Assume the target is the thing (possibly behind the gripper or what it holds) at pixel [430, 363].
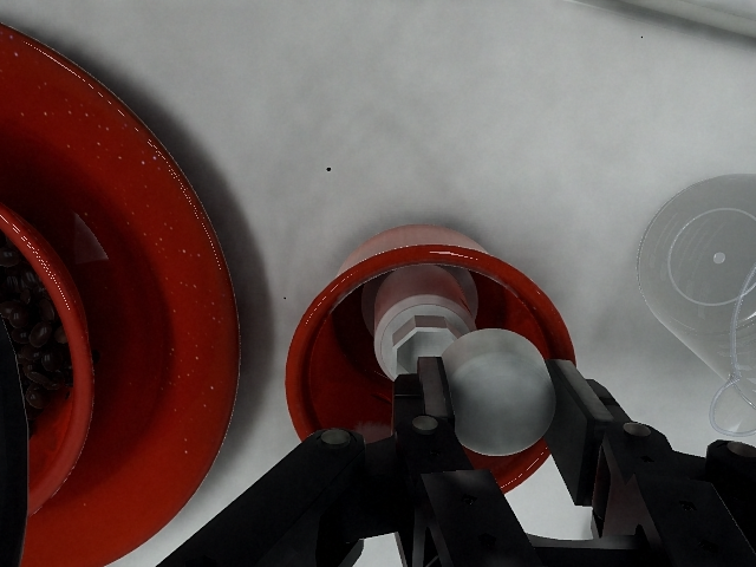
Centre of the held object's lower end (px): (489, 382)
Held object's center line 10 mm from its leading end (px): (496, 398)
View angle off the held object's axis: 27 degrees
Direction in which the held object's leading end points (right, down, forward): [0.02, -0.28, 0.96]
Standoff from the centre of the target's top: 28 mm
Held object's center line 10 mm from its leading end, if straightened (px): (496, 398)
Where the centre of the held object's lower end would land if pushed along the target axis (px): (475, 345)
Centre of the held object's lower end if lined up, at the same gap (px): (436, 401)
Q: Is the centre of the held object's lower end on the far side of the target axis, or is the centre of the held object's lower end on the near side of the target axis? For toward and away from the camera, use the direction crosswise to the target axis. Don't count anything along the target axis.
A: Near side
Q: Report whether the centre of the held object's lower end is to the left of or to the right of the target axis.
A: Right
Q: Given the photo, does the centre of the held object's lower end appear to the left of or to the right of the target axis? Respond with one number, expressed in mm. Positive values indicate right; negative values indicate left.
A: 16
